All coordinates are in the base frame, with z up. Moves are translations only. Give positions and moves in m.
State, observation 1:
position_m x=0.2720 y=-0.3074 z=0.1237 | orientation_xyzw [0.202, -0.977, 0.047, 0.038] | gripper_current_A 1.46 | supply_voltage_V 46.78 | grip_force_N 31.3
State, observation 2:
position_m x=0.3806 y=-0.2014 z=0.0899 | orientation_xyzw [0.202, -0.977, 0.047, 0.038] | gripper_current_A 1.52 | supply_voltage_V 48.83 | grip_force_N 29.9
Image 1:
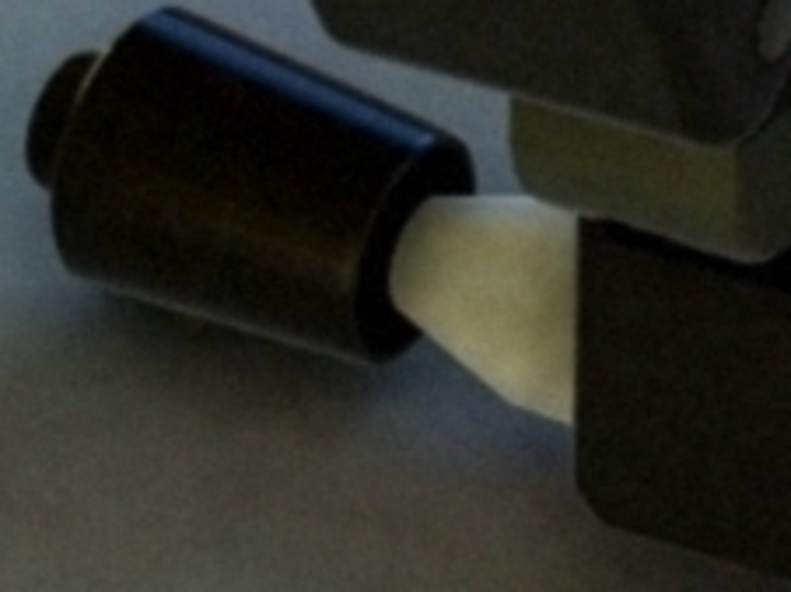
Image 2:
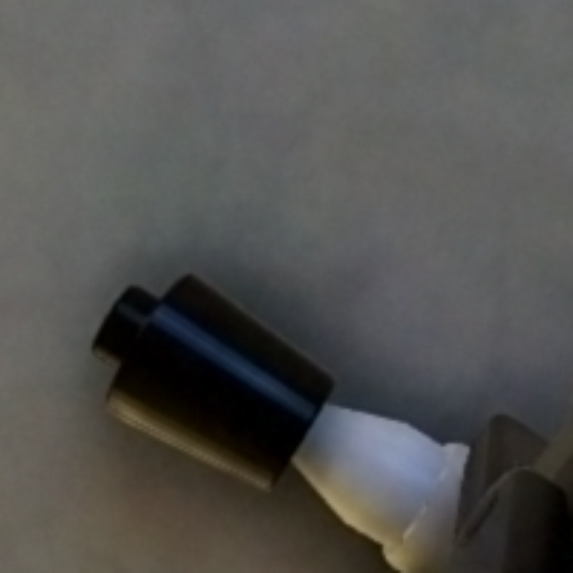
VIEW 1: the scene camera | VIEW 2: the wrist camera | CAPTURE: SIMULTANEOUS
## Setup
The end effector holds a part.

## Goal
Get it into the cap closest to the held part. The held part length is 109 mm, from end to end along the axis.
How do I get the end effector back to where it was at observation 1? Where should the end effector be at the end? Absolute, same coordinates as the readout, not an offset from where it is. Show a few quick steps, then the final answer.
Now at x=0.3806 y=-0.2014 z=0.0899
Move by x=-0.1086 y=-0.1060 z=0.0338
x: 0.3806 - 0.1086 = 0.2720
y: -0.2014 - 0.1060 = -0.3074
z: 0.0899 + 0.0338 = 0.1237
Final answer: x=0.2720 y=-0.3074 z=0.1237
